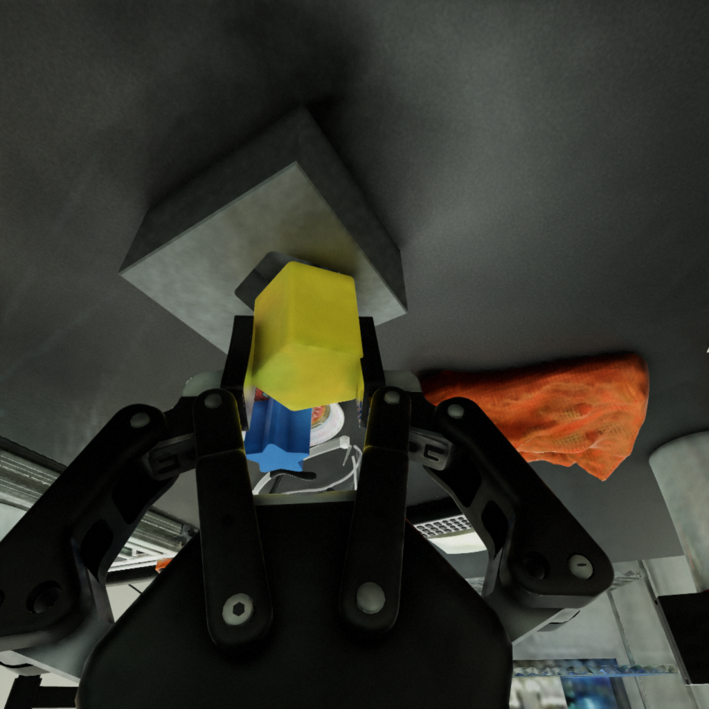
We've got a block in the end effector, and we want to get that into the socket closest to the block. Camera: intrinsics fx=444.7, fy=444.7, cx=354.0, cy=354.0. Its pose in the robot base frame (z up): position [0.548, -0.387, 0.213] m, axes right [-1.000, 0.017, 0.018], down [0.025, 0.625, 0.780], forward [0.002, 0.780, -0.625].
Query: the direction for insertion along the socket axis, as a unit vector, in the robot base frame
[0.00, 0.00, -1.00]
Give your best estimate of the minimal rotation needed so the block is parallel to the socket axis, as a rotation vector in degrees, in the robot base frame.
[0, 4, 0]
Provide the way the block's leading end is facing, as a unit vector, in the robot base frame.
[0.06, 0.01, -1.00]
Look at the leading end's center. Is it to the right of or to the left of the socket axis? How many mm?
6.8 mm right
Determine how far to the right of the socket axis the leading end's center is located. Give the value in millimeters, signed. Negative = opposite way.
6.8
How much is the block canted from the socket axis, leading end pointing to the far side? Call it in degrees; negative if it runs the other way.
1
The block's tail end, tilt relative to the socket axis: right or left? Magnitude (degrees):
3 degrees right
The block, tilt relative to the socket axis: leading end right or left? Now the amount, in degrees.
3 degrees left
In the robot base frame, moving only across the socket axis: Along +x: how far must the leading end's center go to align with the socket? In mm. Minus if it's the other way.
6.7
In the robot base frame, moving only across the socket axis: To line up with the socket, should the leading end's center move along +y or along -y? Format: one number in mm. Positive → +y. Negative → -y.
-0.8
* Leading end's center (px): (308,300)
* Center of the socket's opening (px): (291,295)
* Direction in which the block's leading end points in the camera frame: [-0.08, -0.77, 0.63]
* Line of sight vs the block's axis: 44 degrees
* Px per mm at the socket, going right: 2.5
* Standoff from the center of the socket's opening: 2.2 mm
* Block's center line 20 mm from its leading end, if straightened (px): (306,338)
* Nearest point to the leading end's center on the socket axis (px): (291,299)
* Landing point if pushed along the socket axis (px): (308,296)
